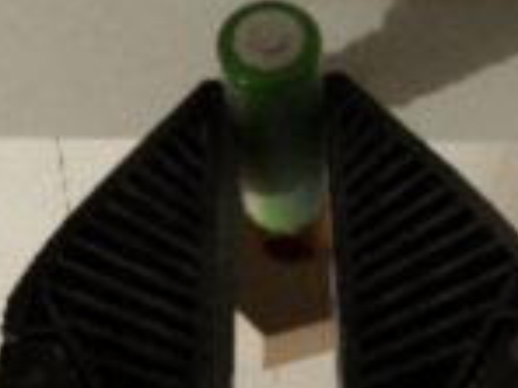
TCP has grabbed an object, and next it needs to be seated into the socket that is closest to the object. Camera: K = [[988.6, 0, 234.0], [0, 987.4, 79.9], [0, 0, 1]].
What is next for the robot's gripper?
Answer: Swing the object's tail end 4 degrees right and 5 degrees toward the camera, pivoting on its leading end. Move the object 0.0020 m right and 0.0055 m away from the camera. Then guide it straight in.
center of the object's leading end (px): [283, 195]
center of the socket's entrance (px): [291, 227]
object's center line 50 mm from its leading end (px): [268, 35]
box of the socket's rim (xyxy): [254, 192, 327, 262]
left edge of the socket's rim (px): [254, 223]
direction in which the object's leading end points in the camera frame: [0.08, 0.52, 0.85]
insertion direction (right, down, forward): [0.02, 0.45, 0.89]
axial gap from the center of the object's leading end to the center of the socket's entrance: 0.0337 m
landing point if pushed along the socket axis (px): [278, 251]
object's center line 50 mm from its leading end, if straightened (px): [294, 63]
